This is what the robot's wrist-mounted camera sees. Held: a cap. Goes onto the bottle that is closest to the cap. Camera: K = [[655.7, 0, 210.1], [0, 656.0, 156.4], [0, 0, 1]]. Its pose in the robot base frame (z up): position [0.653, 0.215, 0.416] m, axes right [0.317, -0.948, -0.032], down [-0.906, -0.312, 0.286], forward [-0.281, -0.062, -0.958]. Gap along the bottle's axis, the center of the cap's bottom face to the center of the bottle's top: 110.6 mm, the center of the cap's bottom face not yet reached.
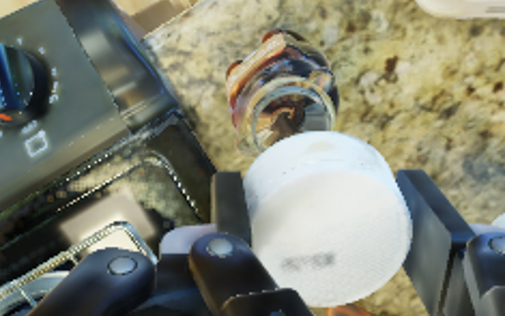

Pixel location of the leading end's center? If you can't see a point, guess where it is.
[315, 201]

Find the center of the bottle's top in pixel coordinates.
[292, 130]

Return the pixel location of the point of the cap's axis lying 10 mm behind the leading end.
[322, 222]

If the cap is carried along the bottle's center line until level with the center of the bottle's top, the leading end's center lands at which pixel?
[283, 109]

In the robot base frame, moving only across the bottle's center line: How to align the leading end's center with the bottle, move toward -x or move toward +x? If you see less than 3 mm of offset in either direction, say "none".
-x

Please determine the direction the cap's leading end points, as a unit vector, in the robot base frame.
[0.16, 0.10, -0.98]

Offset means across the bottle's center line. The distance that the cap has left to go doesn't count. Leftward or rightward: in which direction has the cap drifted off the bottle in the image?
Leftward

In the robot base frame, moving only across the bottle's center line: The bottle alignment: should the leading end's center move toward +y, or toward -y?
-y

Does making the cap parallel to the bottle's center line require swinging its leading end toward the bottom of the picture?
yes

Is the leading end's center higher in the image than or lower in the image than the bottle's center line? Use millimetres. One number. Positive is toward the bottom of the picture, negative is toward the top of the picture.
-9

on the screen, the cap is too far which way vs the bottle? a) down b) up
b
